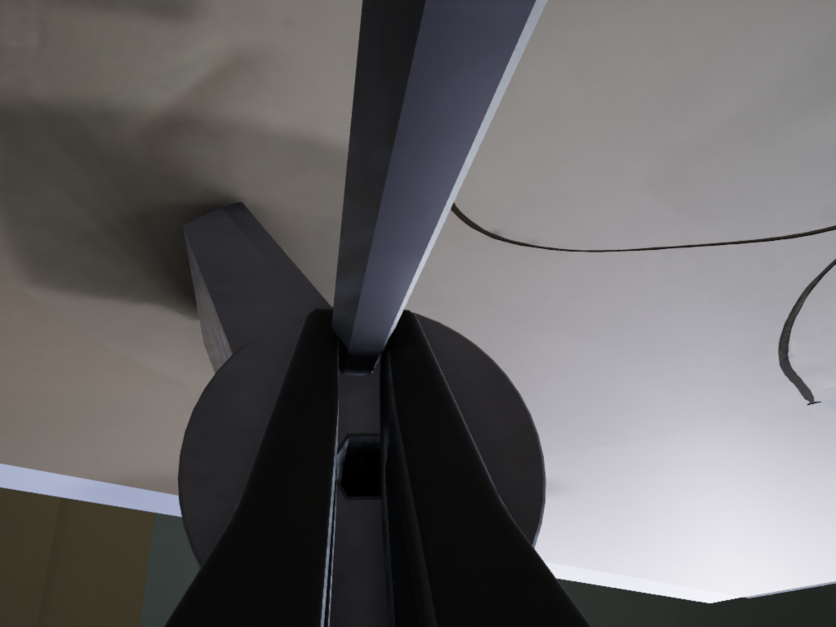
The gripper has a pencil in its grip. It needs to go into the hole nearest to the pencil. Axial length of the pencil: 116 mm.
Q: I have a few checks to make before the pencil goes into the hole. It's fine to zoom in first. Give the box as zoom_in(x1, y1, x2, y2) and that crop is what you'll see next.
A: zoom_in(140, 90, 650, 600)
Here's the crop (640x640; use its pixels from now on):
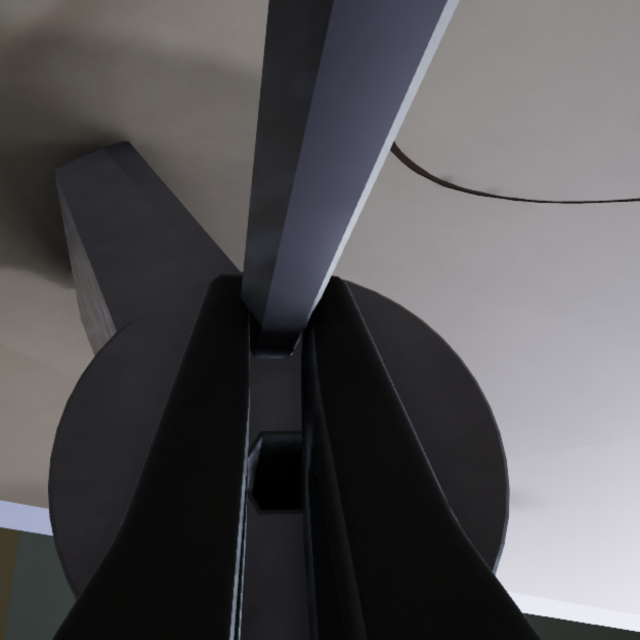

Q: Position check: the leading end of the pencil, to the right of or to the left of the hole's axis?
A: Left

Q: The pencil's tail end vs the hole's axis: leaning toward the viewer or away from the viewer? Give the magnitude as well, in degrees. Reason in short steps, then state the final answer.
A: If it were straight, the pencil would be seen about 25° from end-on
It's seen about 9° from end-on
Its tail end leans 25 - 9 = 16° toward the viewer, so its leading end points away from the viewer
Answer: Toward, 16°

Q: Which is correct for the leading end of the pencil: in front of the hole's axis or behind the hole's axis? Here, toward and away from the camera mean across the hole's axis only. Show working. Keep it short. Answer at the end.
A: Leading end at [272, 329], hole at [285, 471]
Gap along the axis ≈ 27.8 mm
Pushed straight in, it lands at [256, 423]
Its miss has a component of 41.2 px away from the viewer
Scale that way ≈ 7.79 px/mm
Offset = 41.2 / 7.79 = 5.3 mm
Answer: Behind
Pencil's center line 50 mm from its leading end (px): [309, 197]
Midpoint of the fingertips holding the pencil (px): [276, 310]
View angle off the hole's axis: 18°
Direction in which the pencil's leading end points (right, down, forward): [-0.11, 0.20, 0.97]
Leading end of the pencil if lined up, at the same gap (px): [307, 385]
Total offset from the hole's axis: 7.1 mm
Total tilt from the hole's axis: 16°
